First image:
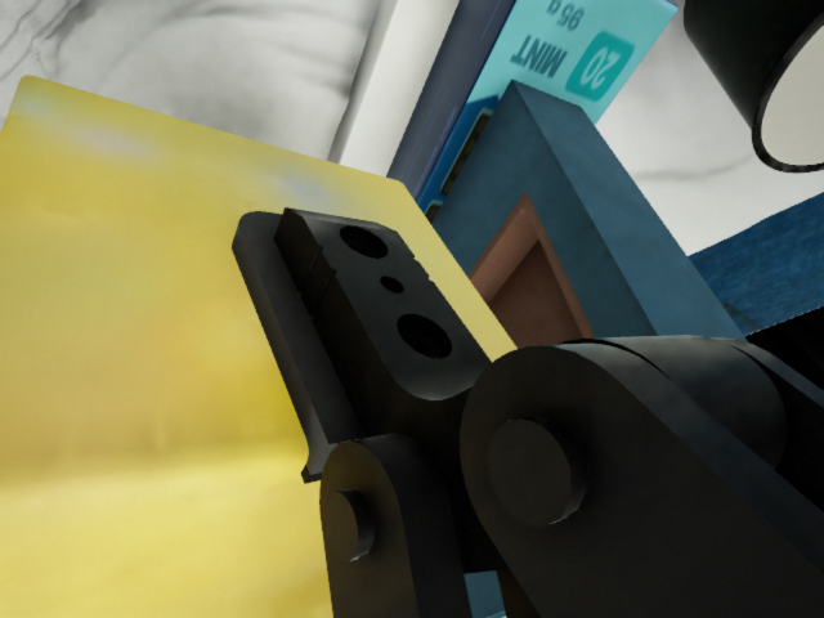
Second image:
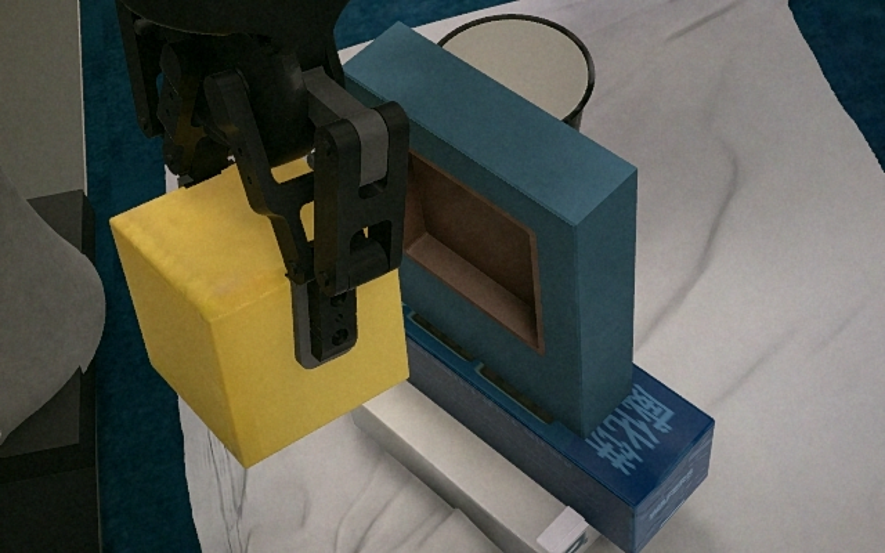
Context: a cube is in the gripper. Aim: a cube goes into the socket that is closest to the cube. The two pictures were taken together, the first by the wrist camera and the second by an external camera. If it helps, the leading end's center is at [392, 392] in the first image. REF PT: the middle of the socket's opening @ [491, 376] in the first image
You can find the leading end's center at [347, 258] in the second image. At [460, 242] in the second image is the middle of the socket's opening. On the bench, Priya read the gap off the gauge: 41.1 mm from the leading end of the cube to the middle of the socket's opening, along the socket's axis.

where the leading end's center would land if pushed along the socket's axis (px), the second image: [425, 191]
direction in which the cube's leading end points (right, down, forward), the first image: [0.82, 0.09, 0.57]
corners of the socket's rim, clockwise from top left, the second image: [377, 129], [529, 233], [539, 350], [404, 250]
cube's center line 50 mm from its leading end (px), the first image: [144, 396]
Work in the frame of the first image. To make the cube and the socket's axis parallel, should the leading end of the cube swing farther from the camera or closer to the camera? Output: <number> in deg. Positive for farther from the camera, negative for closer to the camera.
-12
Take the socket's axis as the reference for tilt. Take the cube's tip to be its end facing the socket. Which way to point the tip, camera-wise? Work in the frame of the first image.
Toward the camera.
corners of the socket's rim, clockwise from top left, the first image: [523, 204], [627, 436], [459, 544], [423, 346]
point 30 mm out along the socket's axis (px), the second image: [405, 292]
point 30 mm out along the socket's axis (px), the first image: [401, 366]
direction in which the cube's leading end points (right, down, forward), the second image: [0.79, -0.43, 0.44]
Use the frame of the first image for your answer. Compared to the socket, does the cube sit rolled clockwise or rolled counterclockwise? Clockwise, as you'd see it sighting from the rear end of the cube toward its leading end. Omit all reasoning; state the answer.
counterclockwise
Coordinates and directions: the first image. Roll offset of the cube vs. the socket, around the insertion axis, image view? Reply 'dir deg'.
ccw 9
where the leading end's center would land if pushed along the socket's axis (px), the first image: [538, 406]
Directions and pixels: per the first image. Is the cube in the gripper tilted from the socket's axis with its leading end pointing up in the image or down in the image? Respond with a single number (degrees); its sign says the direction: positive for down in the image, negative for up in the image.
-5
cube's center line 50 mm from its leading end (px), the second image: [229, 320]
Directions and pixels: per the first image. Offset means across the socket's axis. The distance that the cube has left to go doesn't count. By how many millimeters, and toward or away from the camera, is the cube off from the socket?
24 mm toward the camera.
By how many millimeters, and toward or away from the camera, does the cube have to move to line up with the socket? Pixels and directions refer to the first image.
24 mm away from the camera.
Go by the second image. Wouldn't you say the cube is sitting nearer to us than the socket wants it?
Yes
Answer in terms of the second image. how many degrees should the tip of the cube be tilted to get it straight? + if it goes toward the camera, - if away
+5°
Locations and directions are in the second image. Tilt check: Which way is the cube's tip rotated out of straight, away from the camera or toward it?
The tip is rotated 5° away from the camera.
